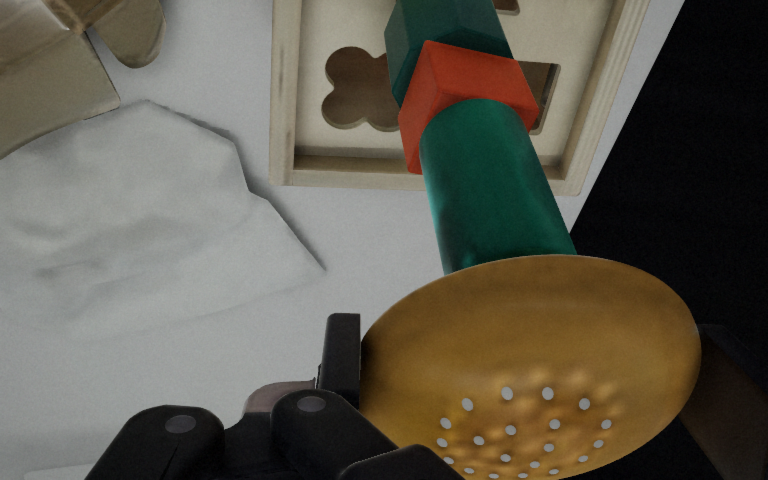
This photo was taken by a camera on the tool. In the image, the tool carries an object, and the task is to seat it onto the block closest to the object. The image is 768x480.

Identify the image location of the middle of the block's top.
[519, 298]

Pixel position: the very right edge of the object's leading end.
[691, 326]

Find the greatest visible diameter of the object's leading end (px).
341 px

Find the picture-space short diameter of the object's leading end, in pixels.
186 px

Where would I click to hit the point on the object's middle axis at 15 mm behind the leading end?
[532, 425]

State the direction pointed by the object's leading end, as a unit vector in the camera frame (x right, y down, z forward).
[-0.05, -0.74, 0.68]

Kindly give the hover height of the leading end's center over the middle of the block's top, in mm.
15 mm

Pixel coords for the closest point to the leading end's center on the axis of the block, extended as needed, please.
[535, 349]

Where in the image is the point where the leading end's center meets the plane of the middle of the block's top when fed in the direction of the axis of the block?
[504, 310]

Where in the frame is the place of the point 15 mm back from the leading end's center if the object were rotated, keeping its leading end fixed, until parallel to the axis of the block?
[536, 421]

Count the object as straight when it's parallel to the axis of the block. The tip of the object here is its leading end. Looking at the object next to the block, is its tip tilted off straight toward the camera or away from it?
Its tip is tilted off toward the camera.

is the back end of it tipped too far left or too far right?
left

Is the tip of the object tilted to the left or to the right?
The tip is tilted to the right.

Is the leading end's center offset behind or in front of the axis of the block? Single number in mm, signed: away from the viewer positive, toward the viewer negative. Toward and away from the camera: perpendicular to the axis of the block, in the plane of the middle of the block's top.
+3
